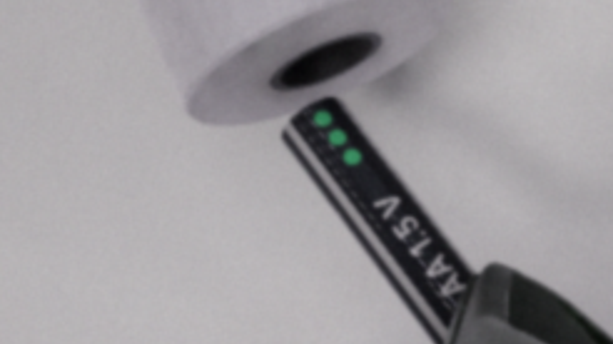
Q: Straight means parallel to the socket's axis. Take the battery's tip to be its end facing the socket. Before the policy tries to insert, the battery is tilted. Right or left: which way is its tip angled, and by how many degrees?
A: Left, 11.0 degrees
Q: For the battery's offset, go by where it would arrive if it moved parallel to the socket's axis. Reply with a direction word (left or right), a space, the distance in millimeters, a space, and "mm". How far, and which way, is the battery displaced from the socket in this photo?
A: left 6 mm
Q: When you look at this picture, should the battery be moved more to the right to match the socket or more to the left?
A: right
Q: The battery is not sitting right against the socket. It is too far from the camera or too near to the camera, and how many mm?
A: Too far from the camera, by 2 mm.
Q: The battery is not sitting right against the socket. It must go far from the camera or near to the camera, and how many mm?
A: Near to the camera, by 2 mm.
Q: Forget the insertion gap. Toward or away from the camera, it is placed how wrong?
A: Too far away from the camera
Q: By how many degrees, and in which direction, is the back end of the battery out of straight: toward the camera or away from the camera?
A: 9.5°, toward the camera
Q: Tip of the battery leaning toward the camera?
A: No
